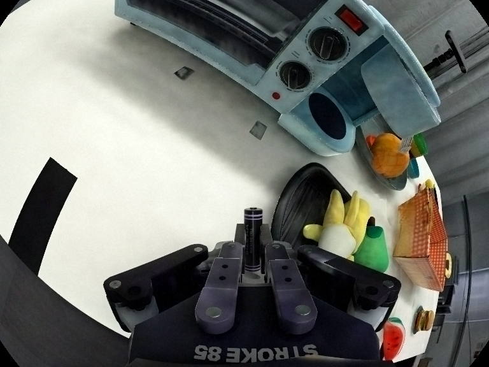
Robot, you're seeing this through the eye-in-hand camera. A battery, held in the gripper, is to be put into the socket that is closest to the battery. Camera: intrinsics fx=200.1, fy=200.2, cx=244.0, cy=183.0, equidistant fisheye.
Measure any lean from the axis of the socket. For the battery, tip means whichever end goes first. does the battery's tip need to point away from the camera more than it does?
no
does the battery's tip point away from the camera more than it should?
yes
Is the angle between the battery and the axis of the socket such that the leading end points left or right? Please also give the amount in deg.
11° right
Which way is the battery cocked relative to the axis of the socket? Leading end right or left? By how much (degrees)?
11° right
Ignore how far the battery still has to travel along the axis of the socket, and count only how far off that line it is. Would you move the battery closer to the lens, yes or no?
Yes
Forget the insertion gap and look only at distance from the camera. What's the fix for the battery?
Move it toward the camera.
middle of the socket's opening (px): [250, 275]
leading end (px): [252, 268]
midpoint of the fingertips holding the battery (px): [252, 236]
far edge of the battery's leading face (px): [253, 264]
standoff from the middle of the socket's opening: 3.3 mm
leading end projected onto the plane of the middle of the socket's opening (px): [251, 271]
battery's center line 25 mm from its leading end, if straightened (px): [259, 238]
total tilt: 15°
